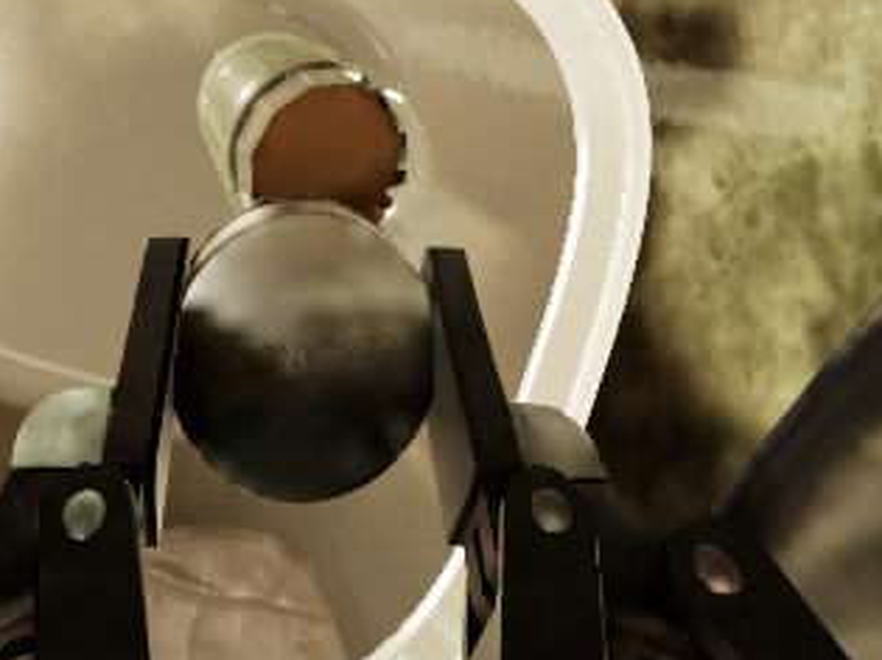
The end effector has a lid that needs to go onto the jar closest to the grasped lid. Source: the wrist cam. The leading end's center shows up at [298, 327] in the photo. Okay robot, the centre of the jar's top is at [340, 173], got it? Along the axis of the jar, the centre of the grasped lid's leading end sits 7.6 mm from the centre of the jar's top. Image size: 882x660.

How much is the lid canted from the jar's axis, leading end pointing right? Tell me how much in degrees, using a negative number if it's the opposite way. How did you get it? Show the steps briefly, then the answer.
Leading end at [298, 327]
10 mm back along its center line: [302, 344]
If it were straight, that would be at [311, 354]
The difference has a component of 8.3 px left
At about 6.01 px/mm, that's 8.3 / 6.01 = 1.4 mm
Its rear end leans asin(1.4 / 10) = 8° that way, so its leading end points right
So: 8
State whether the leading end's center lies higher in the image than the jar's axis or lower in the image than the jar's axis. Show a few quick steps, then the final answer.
Leading end at [298, 327], jar at [340, 173]
Gap along the axis ≈ 7.6 mm
Pushed straight on, it lands at [290, 308]
Its miss has a component of 131.3 px down in the image
Scale that way ≈ 5.34 px/mm
Offset = 131.3 / 5.34 = 24.6 mm
So: Lower
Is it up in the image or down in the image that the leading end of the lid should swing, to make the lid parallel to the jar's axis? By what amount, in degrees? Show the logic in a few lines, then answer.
Leading end at [298, 327]
10 mm back along its center line: [302, 344]
If it were straight, that would be at [311, 354]
The difference has a component of 10.2 px up in the image
At about 6.13 px/mm, that's 10.2 / 6.13 = 1.7 mm
Its rear end leans asin(1.7 / 10) = 10° that way, so its leading end points down in the image
So: Up, 10°
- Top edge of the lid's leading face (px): [297, 195]
